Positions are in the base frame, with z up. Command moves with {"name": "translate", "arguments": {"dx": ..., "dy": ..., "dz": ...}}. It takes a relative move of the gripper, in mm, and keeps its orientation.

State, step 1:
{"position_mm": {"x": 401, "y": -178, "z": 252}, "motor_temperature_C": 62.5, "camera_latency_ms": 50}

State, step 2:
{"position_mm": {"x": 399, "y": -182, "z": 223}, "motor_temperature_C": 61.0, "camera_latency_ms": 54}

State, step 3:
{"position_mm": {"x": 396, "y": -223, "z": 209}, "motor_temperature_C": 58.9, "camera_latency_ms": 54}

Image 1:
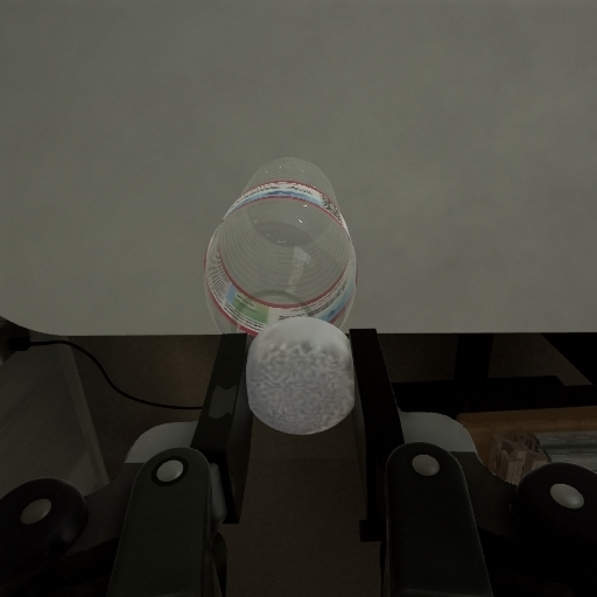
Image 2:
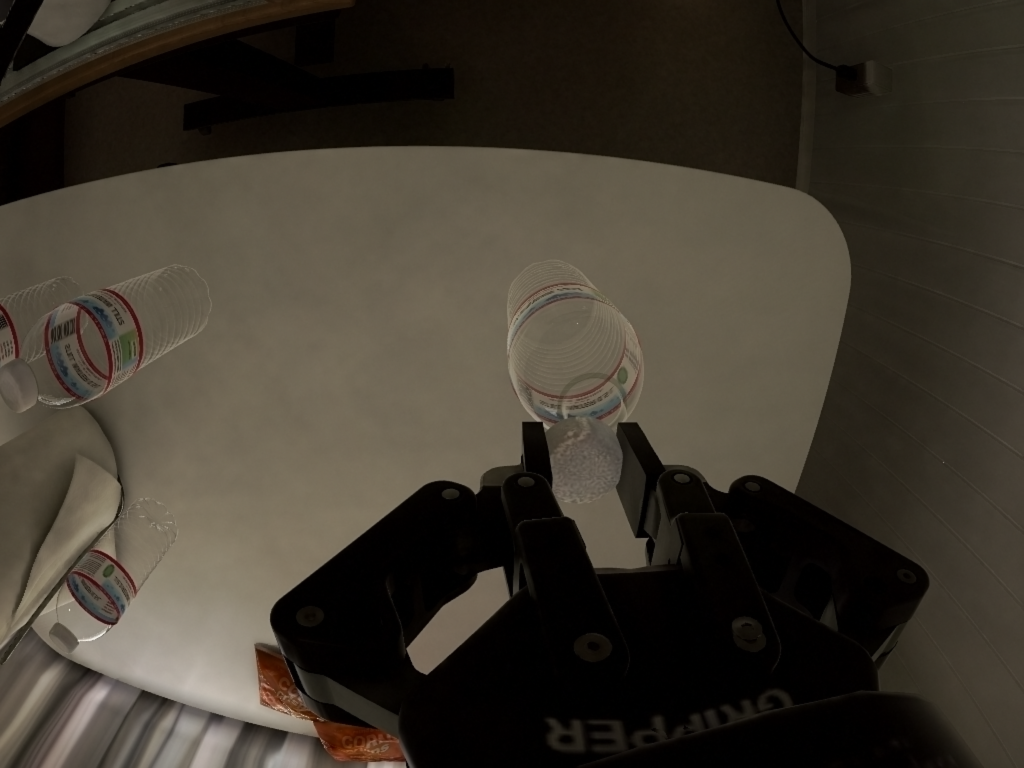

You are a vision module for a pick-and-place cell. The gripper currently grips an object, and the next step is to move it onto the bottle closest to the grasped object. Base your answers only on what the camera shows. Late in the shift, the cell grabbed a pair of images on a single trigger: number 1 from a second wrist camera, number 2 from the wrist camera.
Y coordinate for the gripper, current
-223 mm

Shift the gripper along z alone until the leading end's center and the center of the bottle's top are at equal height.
{"name": "translate", "arguments": {"dx": 0, "dy": 0, "dz": -17}}

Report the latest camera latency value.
54 ms
